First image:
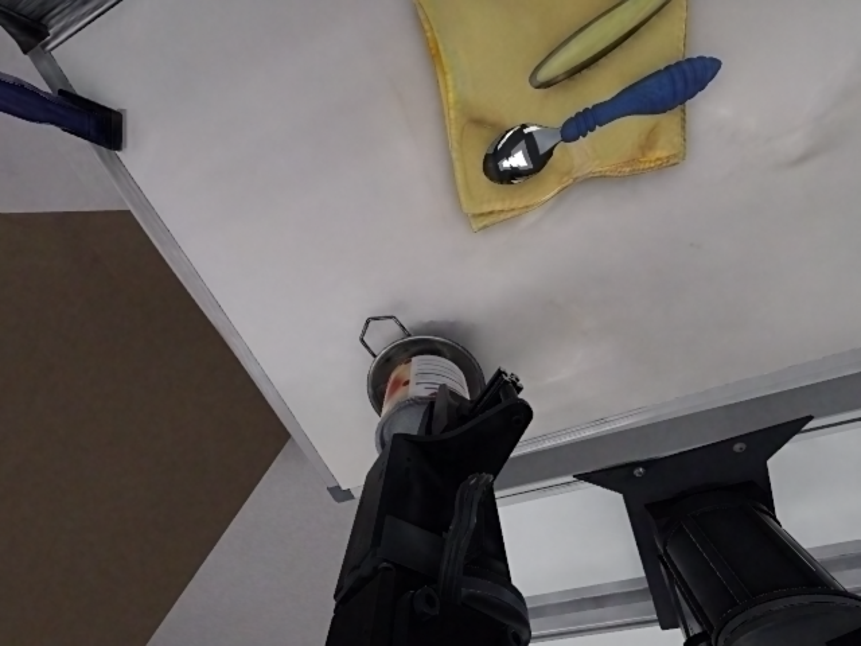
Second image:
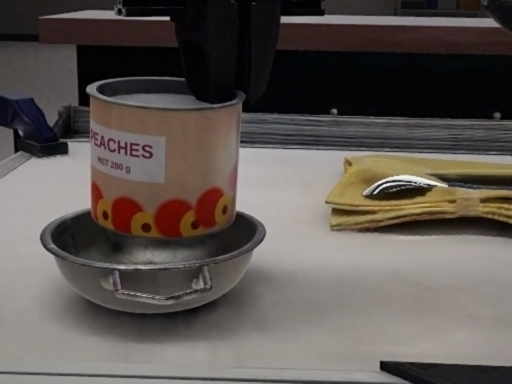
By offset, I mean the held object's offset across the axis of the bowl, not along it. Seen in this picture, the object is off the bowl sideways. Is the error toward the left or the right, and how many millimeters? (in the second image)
Toward the right, 4.1 mm
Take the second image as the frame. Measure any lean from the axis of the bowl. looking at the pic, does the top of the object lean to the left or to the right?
right
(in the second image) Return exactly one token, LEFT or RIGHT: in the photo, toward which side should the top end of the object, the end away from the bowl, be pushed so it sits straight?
LEFT
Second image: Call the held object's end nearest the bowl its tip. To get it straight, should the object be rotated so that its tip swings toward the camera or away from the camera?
Toward the camera
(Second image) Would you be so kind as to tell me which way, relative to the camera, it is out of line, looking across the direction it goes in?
Away from the camera
